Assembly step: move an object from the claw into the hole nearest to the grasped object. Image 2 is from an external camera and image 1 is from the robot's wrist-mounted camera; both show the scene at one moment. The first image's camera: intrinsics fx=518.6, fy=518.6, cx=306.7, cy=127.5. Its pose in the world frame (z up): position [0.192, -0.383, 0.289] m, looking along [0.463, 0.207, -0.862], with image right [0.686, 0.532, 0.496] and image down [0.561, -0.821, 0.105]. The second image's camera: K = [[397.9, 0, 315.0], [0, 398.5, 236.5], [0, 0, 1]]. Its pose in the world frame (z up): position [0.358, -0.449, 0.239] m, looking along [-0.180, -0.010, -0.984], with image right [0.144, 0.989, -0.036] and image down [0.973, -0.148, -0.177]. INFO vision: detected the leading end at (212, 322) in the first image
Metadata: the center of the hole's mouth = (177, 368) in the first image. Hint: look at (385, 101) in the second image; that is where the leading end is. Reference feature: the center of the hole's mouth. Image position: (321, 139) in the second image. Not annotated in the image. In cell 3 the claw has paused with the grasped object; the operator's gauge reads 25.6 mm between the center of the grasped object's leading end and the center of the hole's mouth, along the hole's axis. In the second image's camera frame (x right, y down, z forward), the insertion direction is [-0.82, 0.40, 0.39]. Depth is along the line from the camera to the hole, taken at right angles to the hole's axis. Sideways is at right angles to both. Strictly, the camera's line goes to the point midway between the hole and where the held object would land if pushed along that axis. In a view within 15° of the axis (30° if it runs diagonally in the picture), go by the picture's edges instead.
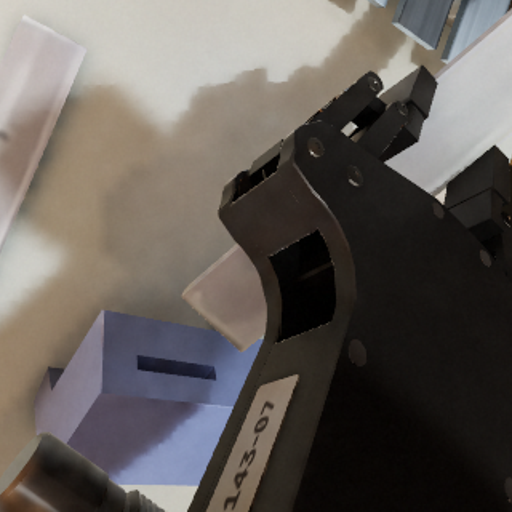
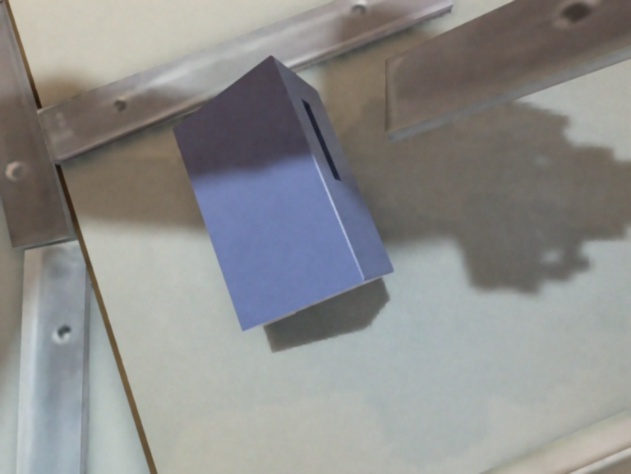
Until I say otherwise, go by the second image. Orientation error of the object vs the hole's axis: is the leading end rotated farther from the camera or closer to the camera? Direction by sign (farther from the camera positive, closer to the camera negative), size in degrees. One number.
10

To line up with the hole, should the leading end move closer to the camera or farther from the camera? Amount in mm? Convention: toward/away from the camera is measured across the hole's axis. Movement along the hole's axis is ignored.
0 mm

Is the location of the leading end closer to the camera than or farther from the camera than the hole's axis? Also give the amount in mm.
0 mm

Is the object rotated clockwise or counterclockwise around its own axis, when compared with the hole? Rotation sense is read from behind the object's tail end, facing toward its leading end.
Clockwise

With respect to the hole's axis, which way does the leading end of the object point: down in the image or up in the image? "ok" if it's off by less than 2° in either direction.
Up

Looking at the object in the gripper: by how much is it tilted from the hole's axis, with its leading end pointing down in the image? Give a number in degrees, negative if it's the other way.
-9
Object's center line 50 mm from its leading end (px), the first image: (311, 240)
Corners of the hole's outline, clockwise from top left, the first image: (136, 354), (214, 366), (216, 380), (137, 369)
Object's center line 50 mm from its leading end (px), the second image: (560, 31)
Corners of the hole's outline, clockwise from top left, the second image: (300, 97), (308, 103), (341, 181), (334, 179)
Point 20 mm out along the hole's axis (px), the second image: (370, 109)
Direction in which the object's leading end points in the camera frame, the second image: [-0.84, 0.20, 0.51]
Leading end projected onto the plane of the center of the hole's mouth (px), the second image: (321, 140)
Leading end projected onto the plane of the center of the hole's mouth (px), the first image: (179, 368)
